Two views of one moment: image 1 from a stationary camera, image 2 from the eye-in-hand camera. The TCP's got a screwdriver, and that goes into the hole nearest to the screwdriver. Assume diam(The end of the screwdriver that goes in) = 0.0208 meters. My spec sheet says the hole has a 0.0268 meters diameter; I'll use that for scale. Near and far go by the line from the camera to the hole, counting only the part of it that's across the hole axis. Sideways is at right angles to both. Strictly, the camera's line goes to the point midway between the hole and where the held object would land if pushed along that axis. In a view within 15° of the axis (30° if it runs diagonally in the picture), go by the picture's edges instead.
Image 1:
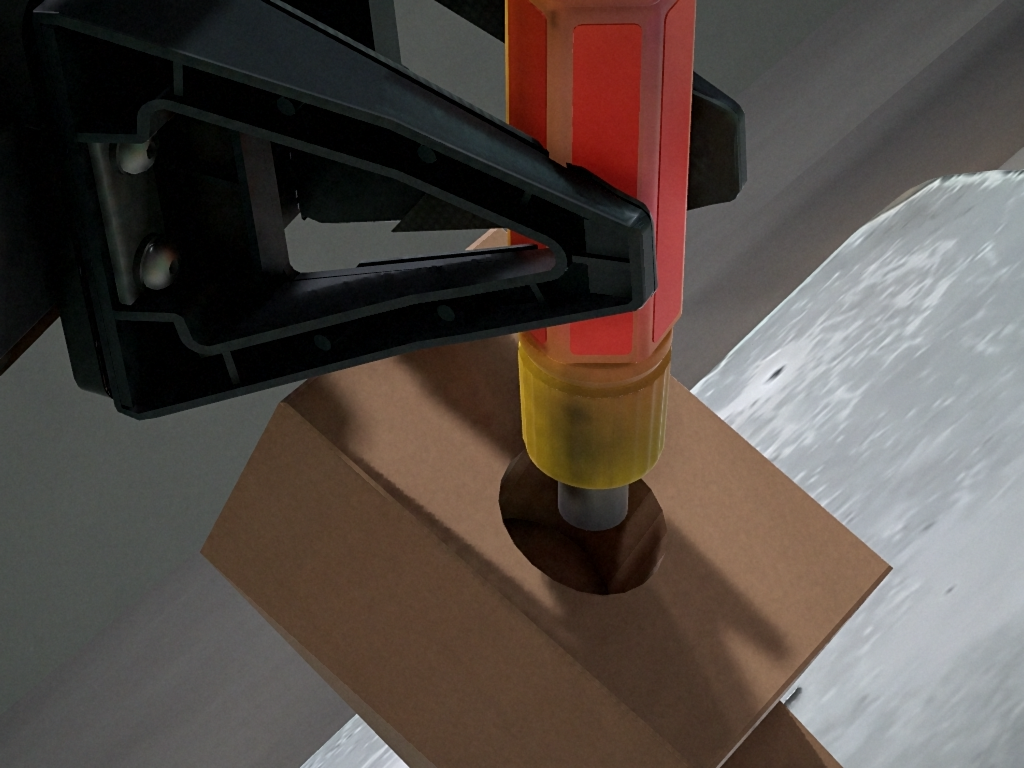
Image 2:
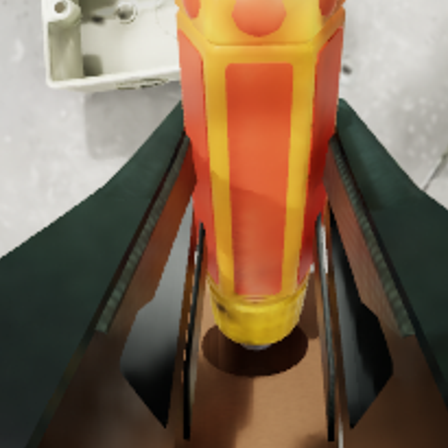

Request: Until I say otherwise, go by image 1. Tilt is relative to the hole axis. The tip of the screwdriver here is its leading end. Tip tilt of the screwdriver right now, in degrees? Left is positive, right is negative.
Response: -24°
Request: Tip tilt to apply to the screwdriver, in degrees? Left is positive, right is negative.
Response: +24°
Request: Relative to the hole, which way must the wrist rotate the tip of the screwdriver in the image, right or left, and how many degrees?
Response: Left, 24 degrees
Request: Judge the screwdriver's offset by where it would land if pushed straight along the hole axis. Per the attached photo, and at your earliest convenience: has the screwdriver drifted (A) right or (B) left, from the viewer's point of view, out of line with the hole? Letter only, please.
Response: A
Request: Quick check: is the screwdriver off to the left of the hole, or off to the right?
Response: It's off to the right.
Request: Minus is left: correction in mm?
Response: -1 mm
